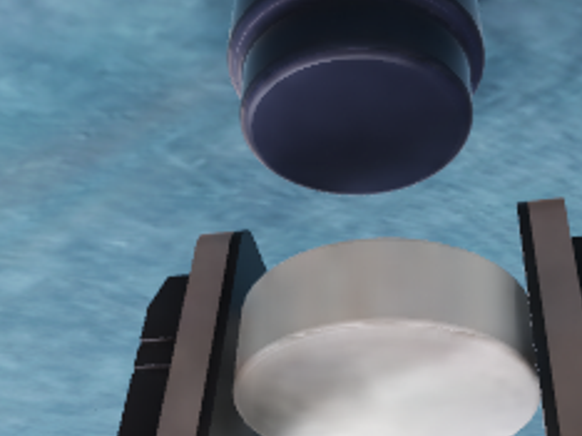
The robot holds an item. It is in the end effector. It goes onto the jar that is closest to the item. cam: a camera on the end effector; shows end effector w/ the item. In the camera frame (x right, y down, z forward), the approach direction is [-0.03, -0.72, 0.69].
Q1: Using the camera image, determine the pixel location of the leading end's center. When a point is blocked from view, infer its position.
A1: x=387, y=318
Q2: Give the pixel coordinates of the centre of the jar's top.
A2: x=356, y=131
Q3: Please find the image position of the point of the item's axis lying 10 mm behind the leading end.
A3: x=387, y=386
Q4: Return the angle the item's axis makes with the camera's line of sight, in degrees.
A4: 60°
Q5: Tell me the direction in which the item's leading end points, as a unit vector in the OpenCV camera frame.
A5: [-0.01, -0.71, 0.71]
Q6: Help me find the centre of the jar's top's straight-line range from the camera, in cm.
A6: 14.4 cm
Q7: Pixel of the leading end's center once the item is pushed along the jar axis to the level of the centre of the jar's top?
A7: x=383, y=181
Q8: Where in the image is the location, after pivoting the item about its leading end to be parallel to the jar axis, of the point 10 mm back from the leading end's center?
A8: x=389, y=387
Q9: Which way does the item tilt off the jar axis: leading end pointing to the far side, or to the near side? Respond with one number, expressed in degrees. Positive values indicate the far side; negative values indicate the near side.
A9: +1
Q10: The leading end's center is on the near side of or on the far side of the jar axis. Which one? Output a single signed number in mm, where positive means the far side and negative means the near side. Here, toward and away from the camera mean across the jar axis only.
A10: +12
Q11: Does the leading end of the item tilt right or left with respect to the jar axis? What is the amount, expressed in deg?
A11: right, 1°
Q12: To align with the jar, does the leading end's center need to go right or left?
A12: left
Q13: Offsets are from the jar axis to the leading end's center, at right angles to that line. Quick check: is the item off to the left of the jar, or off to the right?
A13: It's off to the right.
